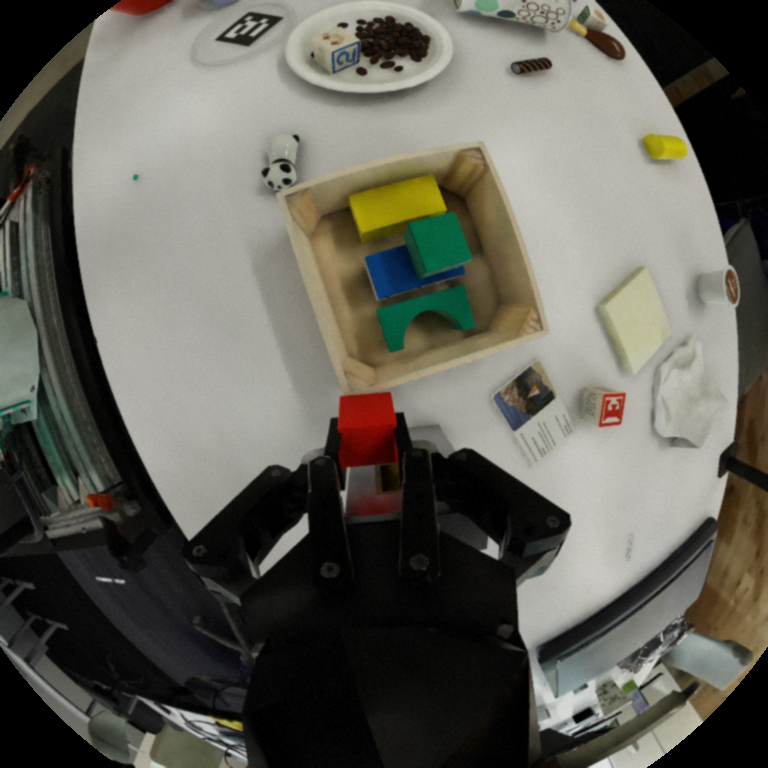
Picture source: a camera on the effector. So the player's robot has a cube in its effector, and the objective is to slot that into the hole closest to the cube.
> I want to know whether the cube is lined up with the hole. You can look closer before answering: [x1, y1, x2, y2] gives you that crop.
[220, 320, 450, 550]
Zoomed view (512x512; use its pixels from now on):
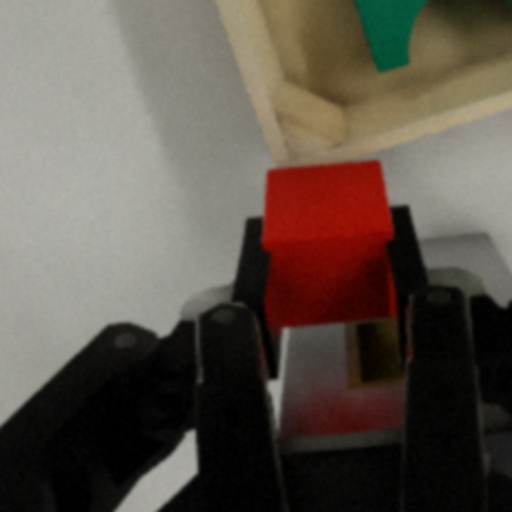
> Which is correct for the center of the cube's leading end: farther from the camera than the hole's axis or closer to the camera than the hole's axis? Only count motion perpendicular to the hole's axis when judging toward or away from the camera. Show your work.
Leading end at (334, 284), hole at (416, 344)
Gap along the axis ≈ 13.9 mm
Pushed straight in, it lands at (340, 331)
Its miss has a component of 20.6 px farther from the camera
Scale that way ≈ 1.75 px/mm
Offset = 20.6 / 1.75 = 11.8 mm
Answer: farther
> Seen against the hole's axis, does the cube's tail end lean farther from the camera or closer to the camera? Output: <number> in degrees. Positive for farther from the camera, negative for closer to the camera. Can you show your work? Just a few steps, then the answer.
If it were straight, the cube would be seen about 67° from end-on
It's seen about 48° from end-on
Its tail end leans 67 - 48 = 19° closer to the camera, so its leading end points farther from the camera
Answer: -19
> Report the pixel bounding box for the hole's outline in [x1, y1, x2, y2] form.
[354, 311, 487, 383]
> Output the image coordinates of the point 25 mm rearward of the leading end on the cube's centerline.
(326, 207)
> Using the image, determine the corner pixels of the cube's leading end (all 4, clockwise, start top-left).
(279, 253), (384, 243), (397, 319), (277, 330)
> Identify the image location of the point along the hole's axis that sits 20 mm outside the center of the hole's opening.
(411, 273)
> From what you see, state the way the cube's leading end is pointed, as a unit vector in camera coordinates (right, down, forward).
[0.05, 0.86, 0.51]
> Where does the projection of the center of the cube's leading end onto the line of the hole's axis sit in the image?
(412, 295)
